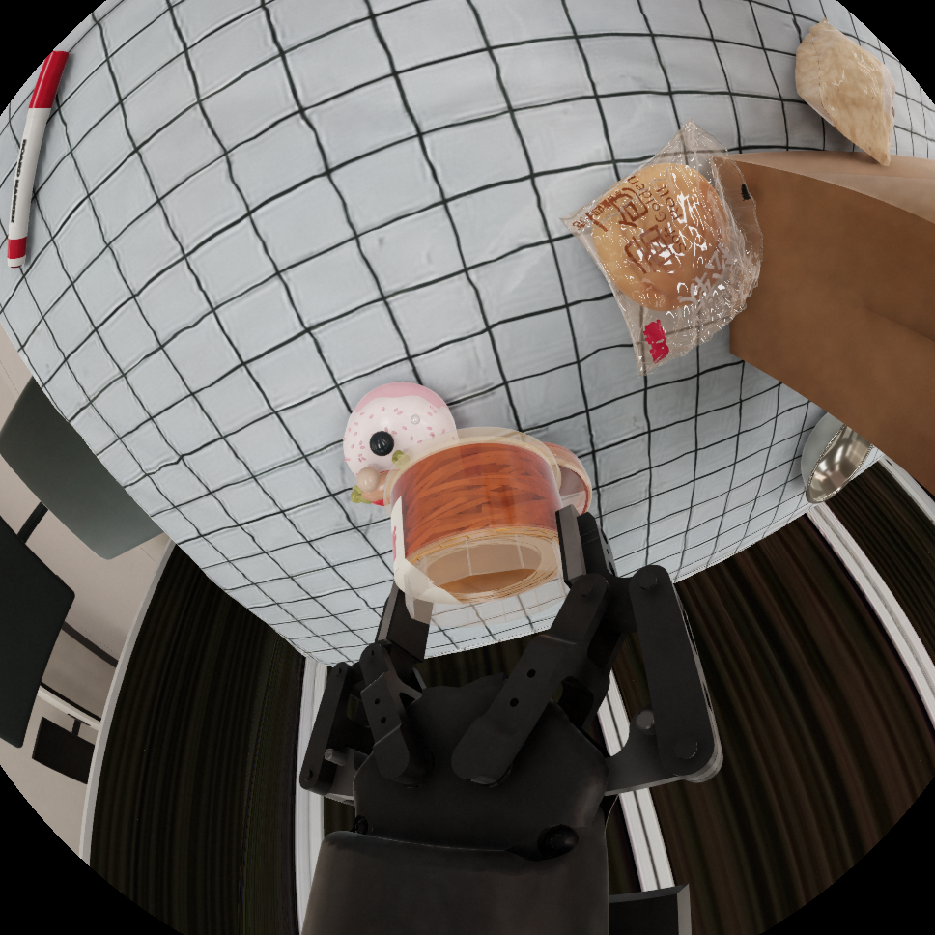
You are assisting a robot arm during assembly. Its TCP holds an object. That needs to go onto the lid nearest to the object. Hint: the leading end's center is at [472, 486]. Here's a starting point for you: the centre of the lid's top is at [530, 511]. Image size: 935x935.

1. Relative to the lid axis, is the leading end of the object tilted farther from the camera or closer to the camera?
closer
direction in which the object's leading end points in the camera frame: [-0.13, -0.73, 0.67]
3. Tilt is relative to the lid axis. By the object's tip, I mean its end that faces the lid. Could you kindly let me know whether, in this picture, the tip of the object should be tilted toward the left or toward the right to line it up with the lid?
The tip should be tilted toward the left.
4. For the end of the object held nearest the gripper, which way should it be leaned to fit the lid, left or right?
right
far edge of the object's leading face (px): [487, 527]
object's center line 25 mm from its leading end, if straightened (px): [479, 525]
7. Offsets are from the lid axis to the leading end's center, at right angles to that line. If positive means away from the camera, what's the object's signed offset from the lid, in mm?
-39.8 mm
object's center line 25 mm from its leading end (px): [479, 531]
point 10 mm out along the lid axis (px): [535, 524]
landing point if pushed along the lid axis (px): [469, 472]
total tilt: 11.6°
